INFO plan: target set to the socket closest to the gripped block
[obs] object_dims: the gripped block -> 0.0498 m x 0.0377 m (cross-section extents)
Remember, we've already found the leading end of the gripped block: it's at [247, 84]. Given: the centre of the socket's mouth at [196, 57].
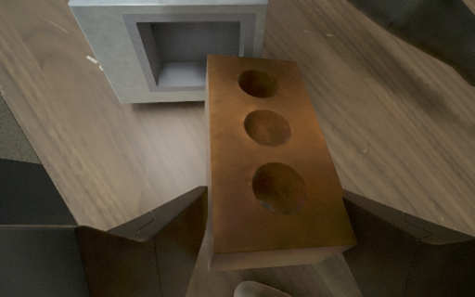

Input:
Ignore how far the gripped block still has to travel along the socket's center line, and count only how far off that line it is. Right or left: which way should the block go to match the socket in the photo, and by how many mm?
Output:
Left, 28 mm

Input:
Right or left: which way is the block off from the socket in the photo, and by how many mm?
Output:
Right, 28 mm

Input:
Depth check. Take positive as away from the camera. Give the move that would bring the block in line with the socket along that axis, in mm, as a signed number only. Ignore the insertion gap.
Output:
-18

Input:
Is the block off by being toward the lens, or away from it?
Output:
Away from the lens, 18 mm.

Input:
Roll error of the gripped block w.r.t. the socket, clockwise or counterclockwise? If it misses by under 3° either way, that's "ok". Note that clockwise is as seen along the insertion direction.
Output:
Clockwise

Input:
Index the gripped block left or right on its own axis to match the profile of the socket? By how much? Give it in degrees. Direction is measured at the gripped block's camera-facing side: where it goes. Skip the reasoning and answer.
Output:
Left, 7.0°

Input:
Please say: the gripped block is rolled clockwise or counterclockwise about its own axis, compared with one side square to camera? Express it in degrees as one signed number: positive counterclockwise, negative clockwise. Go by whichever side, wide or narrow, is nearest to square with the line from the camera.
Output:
-17.9

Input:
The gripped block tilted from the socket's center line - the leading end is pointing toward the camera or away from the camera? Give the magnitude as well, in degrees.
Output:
Away, 0.7°

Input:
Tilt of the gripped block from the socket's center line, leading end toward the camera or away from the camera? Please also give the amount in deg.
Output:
Away, 0.7°

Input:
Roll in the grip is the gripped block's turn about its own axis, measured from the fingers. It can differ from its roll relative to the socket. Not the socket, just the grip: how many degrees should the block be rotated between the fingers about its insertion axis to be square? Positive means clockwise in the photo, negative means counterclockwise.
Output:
-11.3°

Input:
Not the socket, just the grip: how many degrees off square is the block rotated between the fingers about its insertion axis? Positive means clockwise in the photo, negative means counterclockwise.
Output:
11.3°
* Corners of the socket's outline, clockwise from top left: [135, 22], [245, 20], [241, 84], [157, 87]
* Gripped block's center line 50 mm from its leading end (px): [258, 153]
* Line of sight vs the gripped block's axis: 41.5°
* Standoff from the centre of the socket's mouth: 3 mm
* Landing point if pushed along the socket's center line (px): [246, 81]
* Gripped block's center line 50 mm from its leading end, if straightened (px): [257, 153]
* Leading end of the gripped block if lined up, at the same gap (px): [196, 61]
